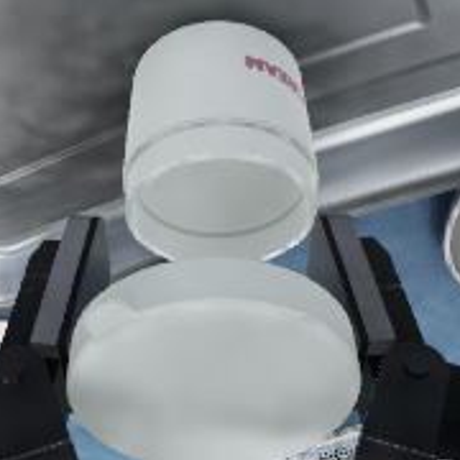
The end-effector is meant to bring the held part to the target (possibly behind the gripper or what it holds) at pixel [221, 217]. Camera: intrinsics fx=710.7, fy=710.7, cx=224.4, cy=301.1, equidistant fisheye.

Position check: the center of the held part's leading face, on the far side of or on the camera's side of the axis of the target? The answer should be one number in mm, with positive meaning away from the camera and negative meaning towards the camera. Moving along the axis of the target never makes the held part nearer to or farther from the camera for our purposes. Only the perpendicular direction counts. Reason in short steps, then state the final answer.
Leading end at (212, 357), target at (221, 217)
Gap along the axis ≈ 42.7 mm
Pushed straight on, it lands at (208, 179)
Its miss has a component of 38.2 px towards the camera
Scale that way ≈ 2.68 px/mm
Offset = 38.2 / 2.68 = 14.3 mm
Answer: -14.3

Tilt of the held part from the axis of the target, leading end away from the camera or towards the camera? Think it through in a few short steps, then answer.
If it were straight, the held part would be seen about 65° from end-on
It's seen about 53° from end-on
Its back end leans 65 - 53 = 12° towards the camera, so its leading end points away from the camera
Answer: Away

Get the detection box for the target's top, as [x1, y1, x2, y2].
[125, 153, 317, 268]

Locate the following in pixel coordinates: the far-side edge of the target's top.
(222, 268)

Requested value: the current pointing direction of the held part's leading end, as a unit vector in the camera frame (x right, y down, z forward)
[-0.04, -0.74, 0.67]
